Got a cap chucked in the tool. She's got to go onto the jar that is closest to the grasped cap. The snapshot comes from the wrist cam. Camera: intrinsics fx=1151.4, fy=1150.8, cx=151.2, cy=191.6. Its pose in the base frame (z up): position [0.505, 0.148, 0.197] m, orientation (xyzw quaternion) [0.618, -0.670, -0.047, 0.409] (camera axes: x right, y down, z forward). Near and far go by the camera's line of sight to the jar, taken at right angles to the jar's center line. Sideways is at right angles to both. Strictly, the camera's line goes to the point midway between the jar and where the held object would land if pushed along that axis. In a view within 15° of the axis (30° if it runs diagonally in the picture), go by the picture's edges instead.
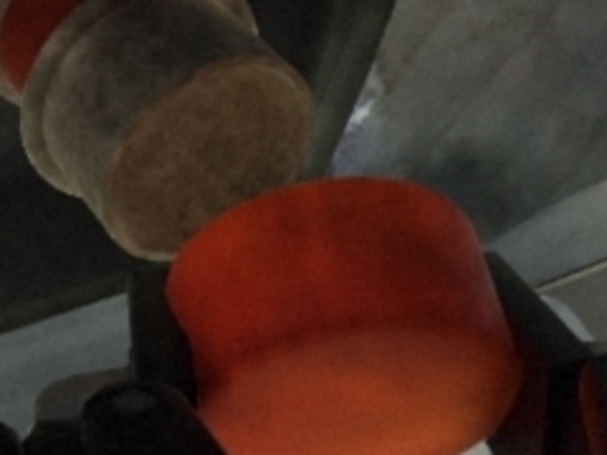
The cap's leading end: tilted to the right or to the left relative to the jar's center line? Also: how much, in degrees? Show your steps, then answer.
Leading end at [320, 276]
20 mm back along its center line: [349, 403]
If it were straight, that would be at [411, 373]
The difference has a component of 66.1 px to the left
At about 7.81 px/mm, that's 66.1 / 7.81 = 8.5 mm
Its tail end leans asin(8.5 / 20) = 25° that way, so its leading end points to the right
Answer: Right, 25°

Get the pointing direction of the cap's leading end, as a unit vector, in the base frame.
[0.21, -0.37, -0.90]

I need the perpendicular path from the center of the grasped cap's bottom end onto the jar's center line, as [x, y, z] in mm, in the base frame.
[0.1, 0.2, 0.0]

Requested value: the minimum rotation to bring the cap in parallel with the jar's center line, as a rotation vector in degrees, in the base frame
[22, 13, 0]
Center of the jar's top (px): [213, 164]
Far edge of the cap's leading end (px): [376, 342]
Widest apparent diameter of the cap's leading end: 316 px
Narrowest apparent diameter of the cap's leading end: 175 px
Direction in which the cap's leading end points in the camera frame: [-0.10, -0.77, 0.63]
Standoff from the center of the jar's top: 28.1 mm
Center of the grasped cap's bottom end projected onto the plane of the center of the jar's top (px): [213, 164]
